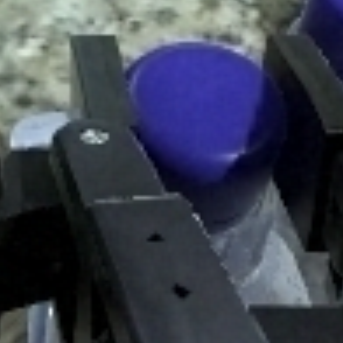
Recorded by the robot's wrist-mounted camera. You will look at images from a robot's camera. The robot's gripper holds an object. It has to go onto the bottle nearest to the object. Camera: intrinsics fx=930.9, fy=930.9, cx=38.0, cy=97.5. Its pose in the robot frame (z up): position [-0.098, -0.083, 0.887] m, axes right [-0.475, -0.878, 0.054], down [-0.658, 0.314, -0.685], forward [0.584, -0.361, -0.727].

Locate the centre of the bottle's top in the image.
(218, 181)
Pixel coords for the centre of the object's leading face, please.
(183, 168)
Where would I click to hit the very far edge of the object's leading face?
(201, 110)
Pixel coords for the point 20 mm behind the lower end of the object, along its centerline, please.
(203, 98)
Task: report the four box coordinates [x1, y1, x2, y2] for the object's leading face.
[103, 106, 263, 237]
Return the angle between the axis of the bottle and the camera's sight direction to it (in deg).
40 degrees
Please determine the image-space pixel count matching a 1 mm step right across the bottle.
5.5
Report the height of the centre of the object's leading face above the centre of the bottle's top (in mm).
4.5 mm
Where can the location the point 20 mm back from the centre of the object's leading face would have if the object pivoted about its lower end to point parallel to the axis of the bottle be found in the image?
(203, 93)
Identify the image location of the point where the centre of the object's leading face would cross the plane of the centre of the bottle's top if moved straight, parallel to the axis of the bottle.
(179, 184)
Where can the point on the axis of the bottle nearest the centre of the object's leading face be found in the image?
(223, 166)
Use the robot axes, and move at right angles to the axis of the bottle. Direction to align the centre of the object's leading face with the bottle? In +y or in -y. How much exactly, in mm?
-y, 6.9 mm
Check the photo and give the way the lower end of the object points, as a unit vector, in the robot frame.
[0.05, -0.04, -1.00]
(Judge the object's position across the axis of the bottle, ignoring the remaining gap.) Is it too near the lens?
Yes
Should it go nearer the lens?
No
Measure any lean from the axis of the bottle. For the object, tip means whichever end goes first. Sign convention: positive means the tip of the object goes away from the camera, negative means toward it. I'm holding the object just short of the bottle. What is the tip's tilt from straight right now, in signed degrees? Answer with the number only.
3
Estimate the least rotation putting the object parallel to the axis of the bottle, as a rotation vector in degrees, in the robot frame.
[2, 3, 0]
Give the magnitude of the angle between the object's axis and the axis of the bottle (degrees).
4 degrees
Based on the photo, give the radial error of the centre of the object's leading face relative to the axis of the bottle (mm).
7.4 mm
